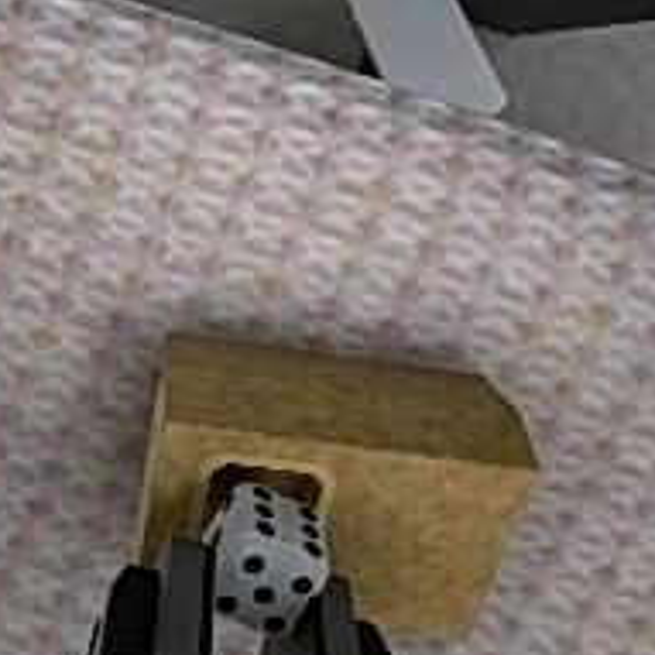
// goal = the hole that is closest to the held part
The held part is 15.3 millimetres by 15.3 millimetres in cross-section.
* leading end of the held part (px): (259, 525)
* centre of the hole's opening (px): (260, 509)
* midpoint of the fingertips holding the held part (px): (237, 634)
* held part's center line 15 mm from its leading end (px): (264, 593)
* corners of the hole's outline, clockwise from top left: (213, 461), (326, 475), (303, 555), (196, 542)
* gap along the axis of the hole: 3 mm
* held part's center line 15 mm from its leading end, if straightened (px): (262, 604)
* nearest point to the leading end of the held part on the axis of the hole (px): (260, 524)
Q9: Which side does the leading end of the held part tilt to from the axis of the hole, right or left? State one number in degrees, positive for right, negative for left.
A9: -1.4
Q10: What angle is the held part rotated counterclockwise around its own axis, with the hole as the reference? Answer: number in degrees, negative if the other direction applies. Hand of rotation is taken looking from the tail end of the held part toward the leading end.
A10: -19.2
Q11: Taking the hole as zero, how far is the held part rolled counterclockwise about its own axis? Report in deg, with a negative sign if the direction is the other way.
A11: -19.2
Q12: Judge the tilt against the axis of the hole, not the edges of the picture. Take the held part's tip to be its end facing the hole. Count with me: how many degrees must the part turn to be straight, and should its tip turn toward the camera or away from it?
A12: 7.7 degrees, toward the camera.
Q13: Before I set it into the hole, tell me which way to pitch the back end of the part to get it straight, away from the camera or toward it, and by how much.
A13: Away from the camera by 7.7°
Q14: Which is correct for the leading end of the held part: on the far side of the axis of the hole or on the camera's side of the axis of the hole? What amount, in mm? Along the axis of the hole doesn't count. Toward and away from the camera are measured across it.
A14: 0 mm
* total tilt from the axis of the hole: 7.8 deg
